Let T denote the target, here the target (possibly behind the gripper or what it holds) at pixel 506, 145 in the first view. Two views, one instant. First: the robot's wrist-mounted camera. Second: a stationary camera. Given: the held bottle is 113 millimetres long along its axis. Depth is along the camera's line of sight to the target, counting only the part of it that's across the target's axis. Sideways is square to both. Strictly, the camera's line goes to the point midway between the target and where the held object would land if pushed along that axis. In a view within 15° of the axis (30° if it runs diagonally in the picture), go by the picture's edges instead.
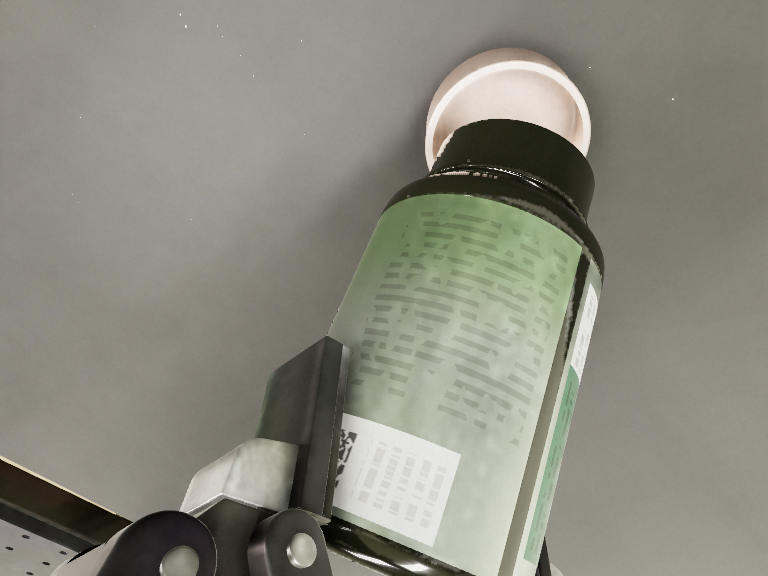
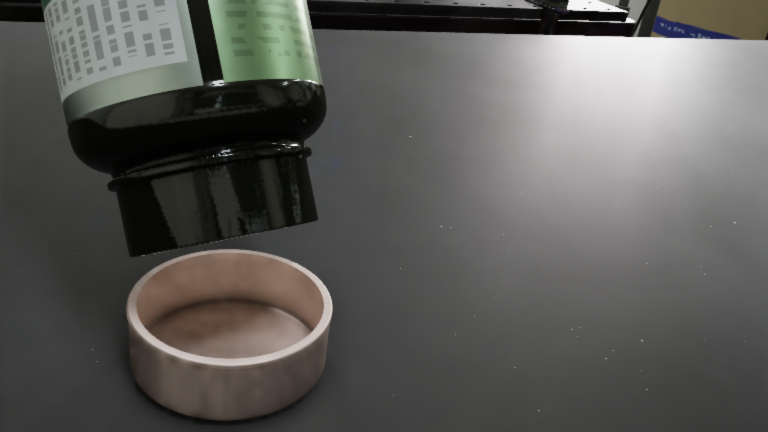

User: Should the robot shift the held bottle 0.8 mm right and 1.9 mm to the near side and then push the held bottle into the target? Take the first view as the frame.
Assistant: Not yet. Swing the held bottle's back end 27° right and 18° to the near side, pivoting on its leading end. Then make that move, and guide it straight in.

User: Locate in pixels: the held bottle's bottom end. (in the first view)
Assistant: [512, 177]

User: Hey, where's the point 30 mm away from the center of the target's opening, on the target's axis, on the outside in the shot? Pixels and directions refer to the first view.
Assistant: [519, 188]

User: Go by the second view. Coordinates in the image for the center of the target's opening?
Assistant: [232, 301]

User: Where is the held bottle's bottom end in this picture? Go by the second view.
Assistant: [226, 238]

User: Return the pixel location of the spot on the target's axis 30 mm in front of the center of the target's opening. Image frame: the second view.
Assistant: [234, 201]

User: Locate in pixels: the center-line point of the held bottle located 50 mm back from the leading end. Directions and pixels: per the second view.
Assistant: [187, 45]

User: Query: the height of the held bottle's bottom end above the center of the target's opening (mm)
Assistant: 18.7 mm

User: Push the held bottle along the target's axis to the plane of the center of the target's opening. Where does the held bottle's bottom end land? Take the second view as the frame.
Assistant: [225, 299]

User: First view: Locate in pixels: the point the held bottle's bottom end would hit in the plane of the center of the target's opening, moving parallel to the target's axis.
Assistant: [505, 151]

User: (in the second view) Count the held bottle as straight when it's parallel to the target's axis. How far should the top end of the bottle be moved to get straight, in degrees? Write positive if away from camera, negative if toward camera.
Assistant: -29°
